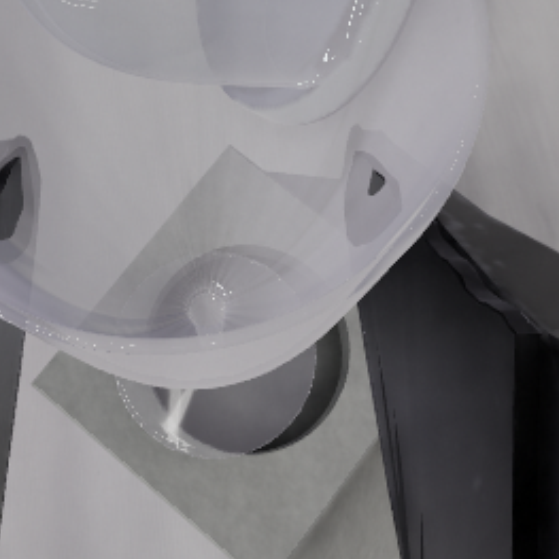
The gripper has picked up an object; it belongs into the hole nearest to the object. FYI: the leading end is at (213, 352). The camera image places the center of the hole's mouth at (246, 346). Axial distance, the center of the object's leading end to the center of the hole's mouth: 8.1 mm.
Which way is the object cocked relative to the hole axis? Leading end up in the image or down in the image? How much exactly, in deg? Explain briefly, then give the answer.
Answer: Leading end at (213, 352)
50 mm back along its center line: (208, 322)
If it were straight, that would be at (213, 337)
The difference has a component of 14.6 px up in the image
At about 4.38 px/mm, that's 14.6 / 4.38 = 3.3 mm
Its back end leans asin(3.3 / 50) = 4° that way, so its leading end points down in the image
Final answer: down, 4 deg
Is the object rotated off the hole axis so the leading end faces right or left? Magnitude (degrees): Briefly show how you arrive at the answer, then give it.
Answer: Leading end at (213, 352)
50 mm back along its center line: (208, 322)
If it were straight, that would be at (213, 337)
The difference has a component of 4.5 px left
At about 4.31 px/mm, that's 4.5 / 4.31 = 1.0 mm
Its back end leans asin(1.0 / 50) = 1° that way, so its leading end points right
Final answer: right, 1 deg
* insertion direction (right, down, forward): [0.02, 0.28, 0.96]
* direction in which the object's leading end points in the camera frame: [0.04, 0.35, 0.94]
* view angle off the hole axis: 4 deg
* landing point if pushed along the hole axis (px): (213, 353)
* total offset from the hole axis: 9.7 mm
